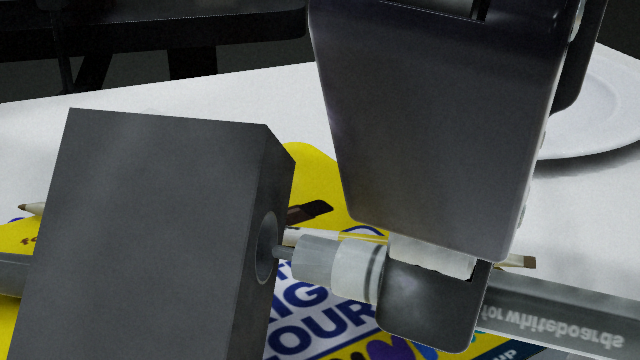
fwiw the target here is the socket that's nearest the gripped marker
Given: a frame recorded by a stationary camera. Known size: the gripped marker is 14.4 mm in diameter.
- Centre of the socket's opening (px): (267, 247)
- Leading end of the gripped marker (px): (272, 250)
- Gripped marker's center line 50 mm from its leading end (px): (469, 295)
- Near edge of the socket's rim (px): (256, 246)
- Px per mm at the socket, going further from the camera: 1.1
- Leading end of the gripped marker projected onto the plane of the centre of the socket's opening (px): (267, 249)
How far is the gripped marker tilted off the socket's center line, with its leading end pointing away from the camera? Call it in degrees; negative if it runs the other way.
6
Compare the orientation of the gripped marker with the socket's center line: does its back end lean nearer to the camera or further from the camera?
Nearer
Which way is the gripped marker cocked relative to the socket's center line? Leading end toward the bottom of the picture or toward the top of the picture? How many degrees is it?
Up, 5 degrees
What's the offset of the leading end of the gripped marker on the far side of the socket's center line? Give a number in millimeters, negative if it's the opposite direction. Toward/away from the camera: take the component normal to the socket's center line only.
0.5
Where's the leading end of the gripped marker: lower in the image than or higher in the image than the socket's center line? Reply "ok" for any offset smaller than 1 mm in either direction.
ok
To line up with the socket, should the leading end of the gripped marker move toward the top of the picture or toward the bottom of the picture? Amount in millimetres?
Up, 0.5 mm
